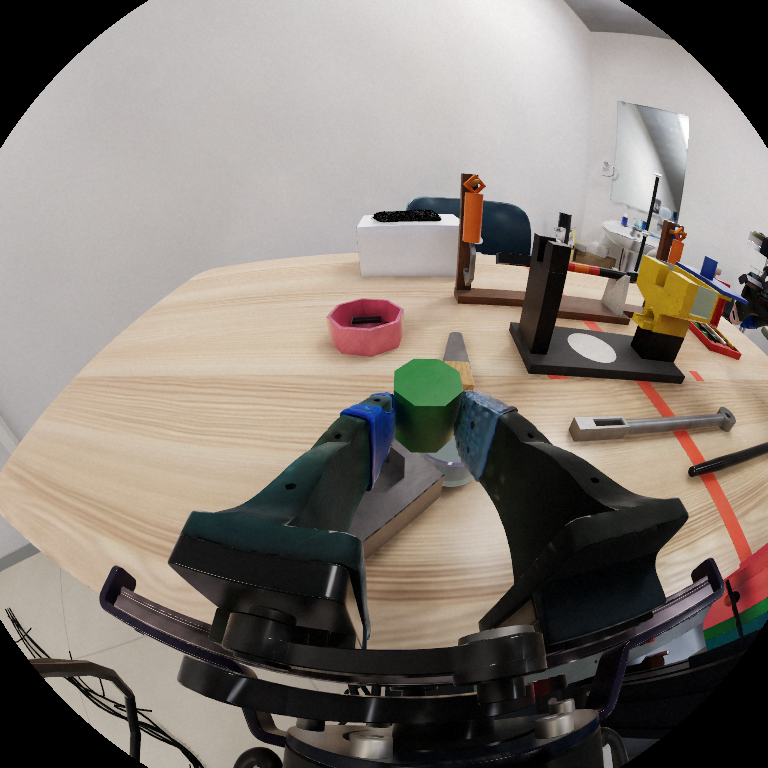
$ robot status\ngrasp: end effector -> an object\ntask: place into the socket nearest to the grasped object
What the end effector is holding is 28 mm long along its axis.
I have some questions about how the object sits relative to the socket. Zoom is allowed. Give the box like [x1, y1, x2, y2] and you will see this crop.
[270, 300, 550, 580]
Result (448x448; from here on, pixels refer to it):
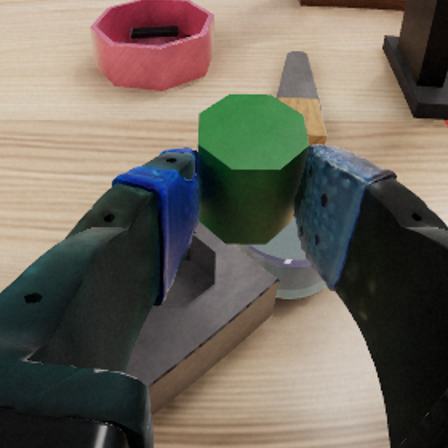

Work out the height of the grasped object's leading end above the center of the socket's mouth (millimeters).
29.8

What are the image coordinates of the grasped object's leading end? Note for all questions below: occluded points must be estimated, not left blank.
(244, 206)

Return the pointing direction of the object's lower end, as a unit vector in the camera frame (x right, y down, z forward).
[0.02, 0.71, 0.70]

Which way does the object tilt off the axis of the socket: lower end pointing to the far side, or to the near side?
far side

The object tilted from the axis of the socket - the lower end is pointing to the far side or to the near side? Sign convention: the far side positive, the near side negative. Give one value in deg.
6

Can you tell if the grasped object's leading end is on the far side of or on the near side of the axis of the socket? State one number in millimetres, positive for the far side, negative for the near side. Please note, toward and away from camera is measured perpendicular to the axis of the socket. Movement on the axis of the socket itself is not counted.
-2.6

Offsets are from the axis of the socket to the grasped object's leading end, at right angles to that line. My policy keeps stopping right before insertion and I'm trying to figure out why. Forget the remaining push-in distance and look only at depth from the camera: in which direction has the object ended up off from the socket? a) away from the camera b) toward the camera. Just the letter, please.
b

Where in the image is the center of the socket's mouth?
(168, 266)

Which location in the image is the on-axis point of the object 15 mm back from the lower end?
(248, 168)

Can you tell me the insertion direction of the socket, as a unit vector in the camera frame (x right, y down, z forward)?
[0.03, 0.79, 0.62]

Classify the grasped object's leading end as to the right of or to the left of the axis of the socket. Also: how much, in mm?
21.5 mm right

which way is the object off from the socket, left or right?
right

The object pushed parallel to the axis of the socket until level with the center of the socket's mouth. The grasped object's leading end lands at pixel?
(238, 273)

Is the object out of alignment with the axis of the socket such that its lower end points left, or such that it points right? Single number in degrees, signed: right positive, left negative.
0
